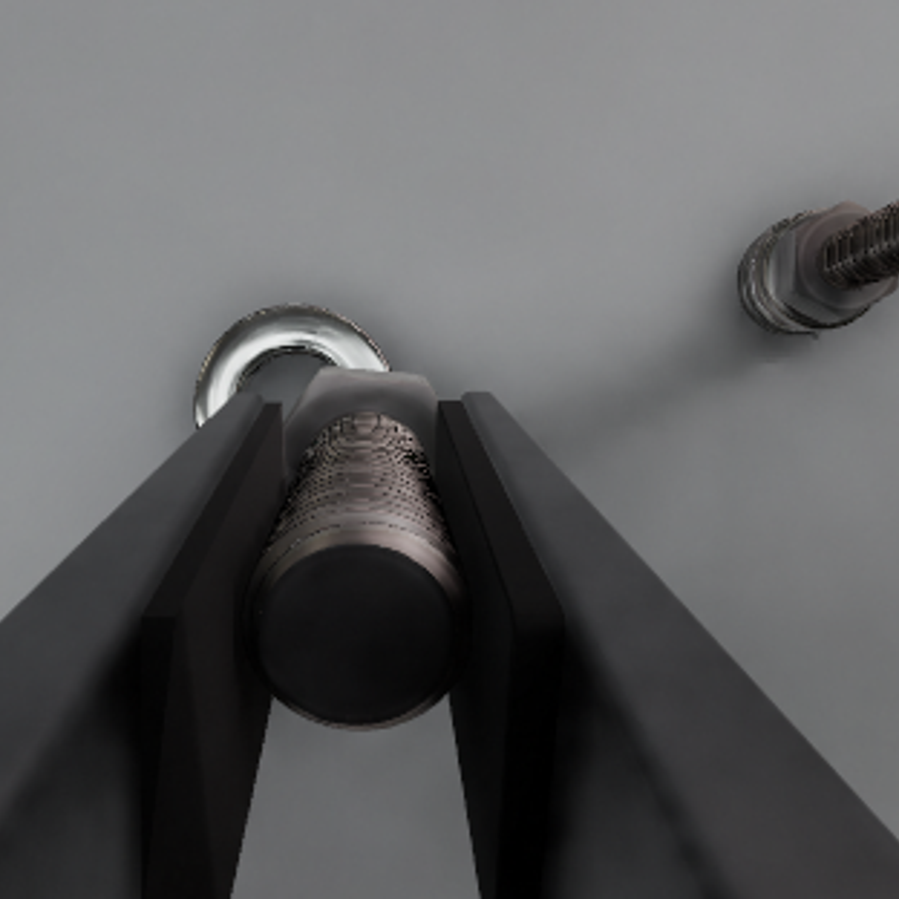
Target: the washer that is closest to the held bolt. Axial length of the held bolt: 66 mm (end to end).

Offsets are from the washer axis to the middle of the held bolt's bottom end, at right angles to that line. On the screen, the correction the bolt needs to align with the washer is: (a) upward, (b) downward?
(a) upward

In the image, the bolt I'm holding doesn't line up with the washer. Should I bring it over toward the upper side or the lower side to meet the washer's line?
upper

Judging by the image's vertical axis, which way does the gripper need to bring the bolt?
Up

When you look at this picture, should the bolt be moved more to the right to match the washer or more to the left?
left

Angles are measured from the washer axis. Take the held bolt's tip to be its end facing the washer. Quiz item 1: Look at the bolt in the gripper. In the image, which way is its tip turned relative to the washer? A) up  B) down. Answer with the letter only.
A

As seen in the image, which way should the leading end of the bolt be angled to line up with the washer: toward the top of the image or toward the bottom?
bottom

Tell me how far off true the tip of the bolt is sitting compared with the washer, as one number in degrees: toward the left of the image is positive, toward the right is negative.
4°

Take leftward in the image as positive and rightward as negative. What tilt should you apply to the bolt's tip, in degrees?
-4°
